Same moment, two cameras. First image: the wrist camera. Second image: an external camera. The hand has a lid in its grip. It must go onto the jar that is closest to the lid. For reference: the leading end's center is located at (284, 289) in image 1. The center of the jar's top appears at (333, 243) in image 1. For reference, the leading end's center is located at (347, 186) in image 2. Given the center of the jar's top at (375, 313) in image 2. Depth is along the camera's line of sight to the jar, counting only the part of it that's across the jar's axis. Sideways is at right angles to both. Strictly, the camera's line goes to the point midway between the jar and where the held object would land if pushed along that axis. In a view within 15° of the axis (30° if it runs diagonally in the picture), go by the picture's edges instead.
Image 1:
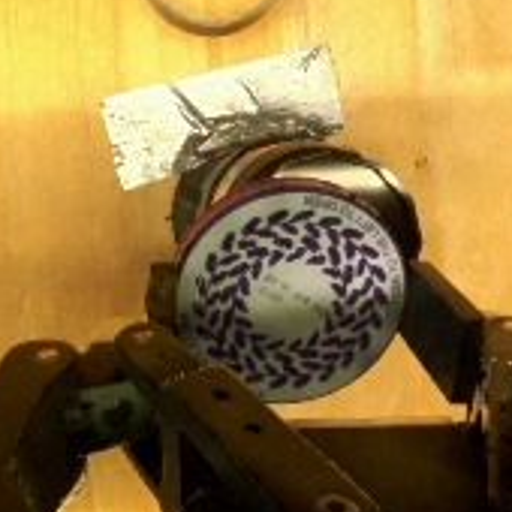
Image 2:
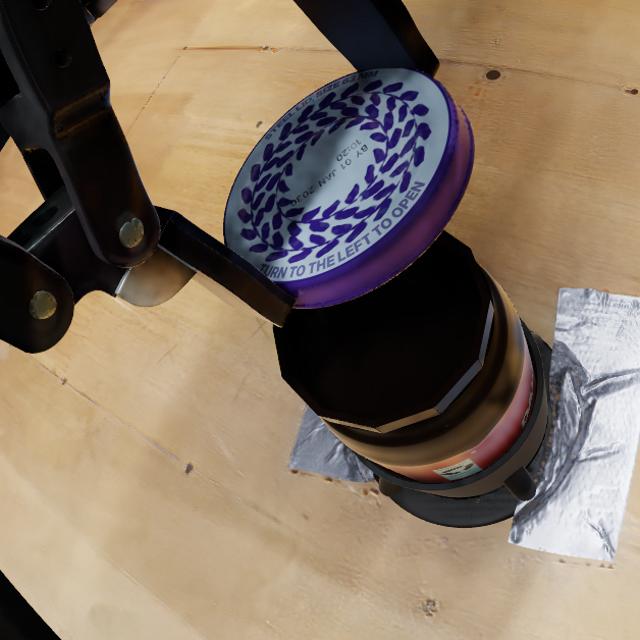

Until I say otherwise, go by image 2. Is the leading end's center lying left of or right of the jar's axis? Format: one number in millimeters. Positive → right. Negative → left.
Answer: 13
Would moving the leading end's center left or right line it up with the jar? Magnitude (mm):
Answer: left, 13 mm
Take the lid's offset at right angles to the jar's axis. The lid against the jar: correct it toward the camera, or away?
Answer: toward the camera
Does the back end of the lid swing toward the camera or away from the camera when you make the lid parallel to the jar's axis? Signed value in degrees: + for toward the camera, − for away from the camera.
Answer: 11
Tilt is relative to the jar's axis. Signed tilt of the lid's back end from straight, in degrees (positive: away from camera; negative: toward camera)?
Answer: +11°
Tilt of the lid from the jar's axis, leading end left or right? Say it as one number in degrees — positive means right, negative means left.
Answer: 7
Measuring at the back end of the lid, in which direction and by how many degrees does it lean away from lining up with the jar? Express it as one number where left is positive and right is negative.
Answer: +7°
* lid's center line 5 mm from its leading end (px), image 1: (288, 297)
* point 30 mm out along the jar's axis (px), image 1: (361, 256)
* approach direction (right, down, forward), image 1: [-0.06, -0.11, 0.99]
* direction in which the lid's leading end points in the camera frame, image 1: [-0.07, -0.33, 0.94]
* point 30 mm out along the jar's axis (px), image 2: (331, 262)
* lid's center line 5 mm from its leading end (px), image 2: (336, 174)
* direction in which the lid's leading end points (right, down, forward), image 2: [0.54, 0.43, 0.73]
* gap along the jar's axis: 26 mm
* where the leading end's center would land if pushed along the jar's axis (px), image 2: (380, 237)
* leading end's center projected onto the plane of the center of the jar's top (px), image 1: (270, 274)
